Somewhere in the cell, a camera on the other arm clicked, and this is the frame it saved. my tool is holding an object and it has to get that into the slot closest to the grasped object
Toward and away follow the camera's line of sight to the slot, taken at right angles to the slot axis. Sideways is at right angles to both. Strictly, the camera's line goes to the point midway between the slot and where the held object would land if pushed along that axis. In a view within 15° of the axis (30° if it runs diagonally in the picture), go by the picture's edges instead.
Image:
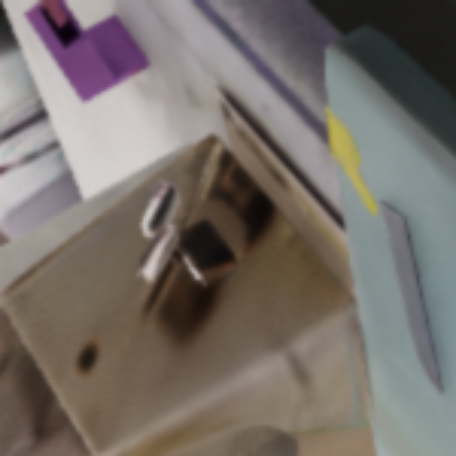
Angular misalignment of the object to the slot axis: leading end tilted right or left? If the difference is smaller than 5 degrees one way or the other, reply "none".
none

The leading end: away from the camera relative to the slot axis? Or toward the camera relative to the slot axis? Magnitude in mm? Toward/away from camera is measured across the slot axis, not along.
away, 0.7 mm

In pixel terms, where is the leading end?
(58, 15)

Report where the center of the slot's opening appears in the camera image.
(59, 22)

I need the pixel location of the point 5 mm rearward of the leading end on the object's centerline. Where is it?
(54, 9)

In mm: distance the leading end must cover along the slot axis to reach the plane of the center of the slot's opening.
3.8 mm

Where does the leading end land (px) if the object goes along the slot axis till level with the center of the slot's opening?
(61, 20)
